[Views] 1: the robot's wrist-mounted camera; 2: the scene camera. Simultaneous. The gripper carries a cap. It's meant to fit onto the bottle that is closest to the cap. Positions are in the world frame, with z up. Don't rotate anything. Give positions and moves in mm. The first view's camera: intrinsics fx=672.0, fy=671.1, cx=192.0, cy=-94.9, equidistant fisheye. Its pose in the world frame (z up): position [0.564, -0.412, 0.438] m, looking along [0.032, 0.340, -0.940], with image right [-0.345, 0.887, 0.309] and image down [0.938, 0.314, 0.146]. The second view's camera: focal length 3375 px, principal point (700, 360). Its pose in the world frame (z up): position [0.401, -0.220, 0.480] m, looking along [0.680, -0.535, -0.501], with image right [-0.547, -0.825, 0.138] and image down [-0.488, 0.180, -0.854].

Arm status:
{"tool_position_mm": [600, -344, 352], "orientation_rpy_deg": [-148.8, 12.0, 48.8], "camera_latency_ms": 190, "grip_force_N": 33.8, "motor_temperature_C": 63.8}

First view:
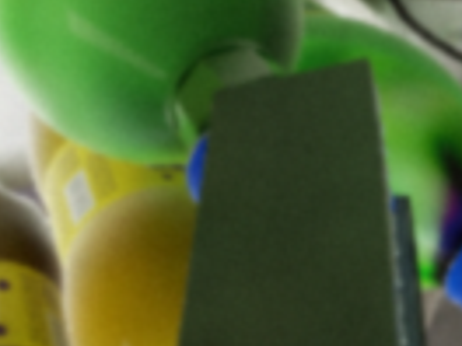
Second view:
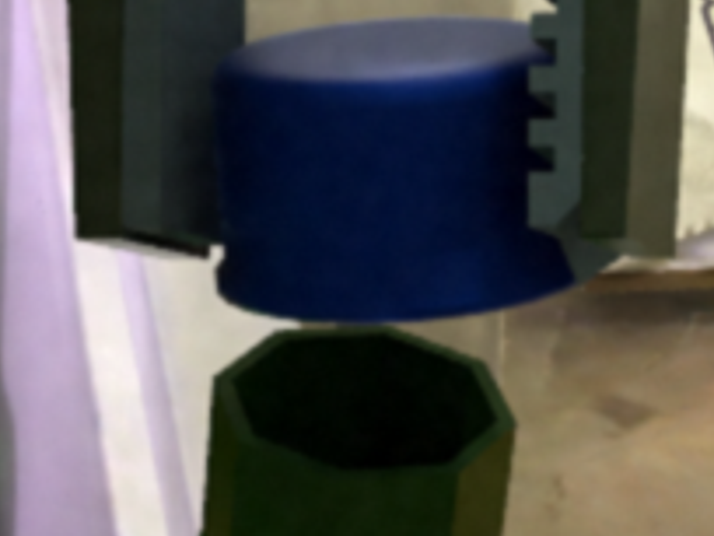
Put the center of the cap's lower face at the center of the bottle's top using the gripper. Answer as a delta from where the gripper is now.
[1, 3, -12]
